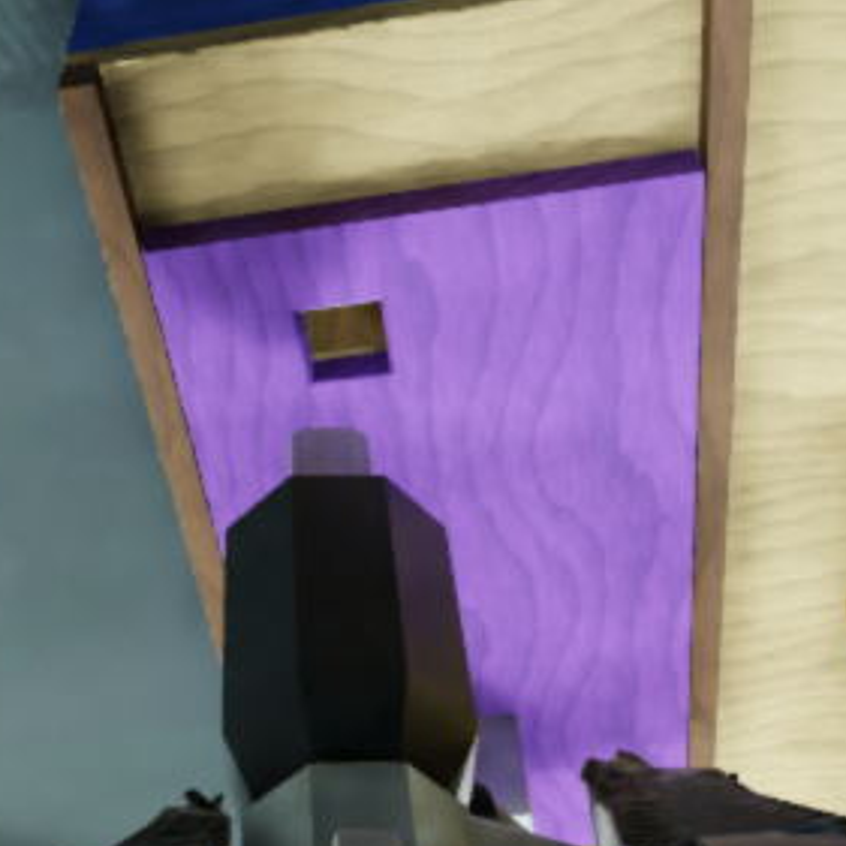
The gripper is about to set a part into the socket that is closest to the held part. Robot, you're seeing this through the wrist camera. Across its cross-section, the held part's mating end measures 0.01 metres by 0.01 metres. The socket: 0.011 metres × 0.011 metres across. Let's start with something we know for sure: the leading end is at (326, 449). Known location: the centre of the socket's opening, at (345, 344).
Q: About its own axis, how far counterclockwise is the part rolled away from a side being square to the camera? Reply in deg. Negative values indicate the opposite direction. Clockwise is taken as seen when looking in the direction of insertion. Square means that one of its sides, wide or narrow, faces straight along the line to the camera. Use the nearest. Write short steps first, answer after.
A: Across its leading end, its midline runs from (295, 449) to (357, 449)
Square to the camera, that would run from (296, 451) to (357, 447)
So it's rolled about 4° clockwise
So: -4
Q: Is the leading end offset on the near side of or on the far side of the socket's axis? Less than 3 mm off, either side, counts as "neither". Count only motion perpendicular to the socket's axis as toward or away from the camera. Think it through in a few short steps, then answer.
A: Leading end at (326, 449), socket at (345, 344)
Gap along the axis ≈ 17.2 mm
Pushed straight in, it lands at (324, 375)
Its miss has a component of 30.6 px to the far side
Scale that way ≈ 6.14 px/mm
Offset = 30.6 / 6.14 = 5.0 mm
So: far side
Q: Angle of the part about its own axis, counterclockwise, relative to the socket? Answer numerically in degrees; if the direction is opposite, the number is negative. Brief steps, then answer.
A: Across its leading end, its midline runs from (295, 449) to (357, 449)
Matched to the socket, that would run from (296, 454) to (357, 445)
So it's rolled about 10° clockwise
So: -10
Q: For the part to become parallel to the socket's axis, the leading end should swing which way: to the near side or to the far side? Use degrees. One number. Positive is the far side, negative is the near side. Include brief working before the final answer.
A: If it were straight, the part would be seen about 37° from end-on
It's seen about 34° from end-on
Its tail end leans 37 - 34 = 3° to the near side, so its leading end points to the far side
So: -3
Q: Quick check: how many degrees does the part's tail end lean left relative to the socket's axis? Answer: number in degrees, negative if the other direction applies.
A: -1
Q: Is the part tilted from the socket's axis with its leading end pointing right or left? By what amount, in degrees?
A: left, 1°
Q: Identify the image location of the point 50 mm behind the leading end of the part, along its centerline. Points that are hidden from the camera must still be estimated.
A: (345, 713)
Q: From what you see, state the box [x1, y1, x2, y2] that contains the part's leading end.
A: [295, 423, 358, 475]
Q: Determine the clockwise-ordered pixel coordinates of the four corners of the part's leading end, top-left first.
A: (296, 423), (358, 423), (356, 474), (295, 475)
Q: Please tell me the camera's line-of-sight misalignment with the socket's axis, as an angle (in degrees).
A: 33°
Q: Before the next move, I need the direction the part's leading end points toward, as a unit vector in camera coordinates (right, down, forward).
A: [-0.05, -0.68, 0.74]
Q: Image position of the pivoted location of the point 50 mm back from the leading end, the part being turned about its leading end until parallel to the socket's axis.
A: (334, 727)
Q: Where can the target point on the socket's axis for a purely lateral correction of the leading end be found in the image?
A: (349, 417)
